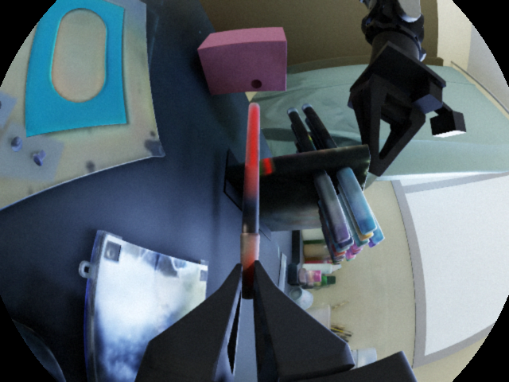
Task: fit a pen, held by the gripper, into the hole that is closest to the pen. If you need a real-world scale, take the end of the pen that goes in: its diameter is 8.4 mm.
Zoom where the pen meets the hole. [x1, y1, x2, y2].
[210, 50, 310, 150]
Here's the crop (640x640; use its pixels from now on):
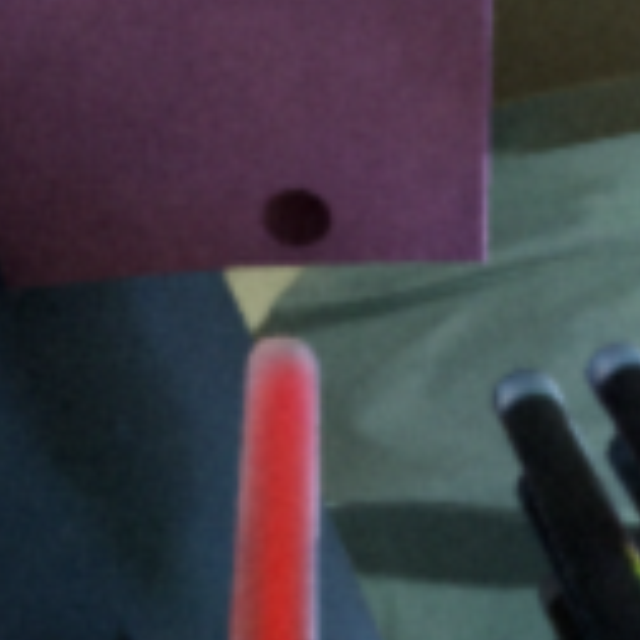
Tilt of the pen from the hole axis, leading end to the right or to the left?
Left
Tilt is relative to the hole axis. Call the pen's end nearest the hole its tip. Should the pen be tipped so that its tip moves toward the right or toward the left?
Its tip should move toward the right.
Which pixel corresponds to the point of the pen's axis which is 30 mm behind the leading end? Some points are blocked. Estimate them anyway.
[274, 580]
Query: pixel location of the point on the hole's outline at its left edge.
[261, 215]
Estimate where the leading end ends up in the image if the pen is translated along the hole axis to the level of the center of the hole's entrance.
[295, 207]
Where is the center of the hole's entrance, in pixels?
[296, 218]
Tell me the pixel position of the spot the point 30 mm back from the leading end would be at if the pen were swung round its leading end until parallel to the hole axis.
[267, 537]
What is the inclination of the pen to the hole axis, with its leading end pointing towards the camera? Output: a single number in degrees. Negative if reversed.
14
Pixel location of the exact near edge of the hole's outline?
[299, 189]
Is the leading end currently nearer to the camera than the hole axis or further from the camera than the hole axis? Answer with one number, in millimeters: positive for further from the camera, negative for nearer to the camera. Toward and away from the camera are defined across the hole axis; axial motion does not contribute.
-1.8
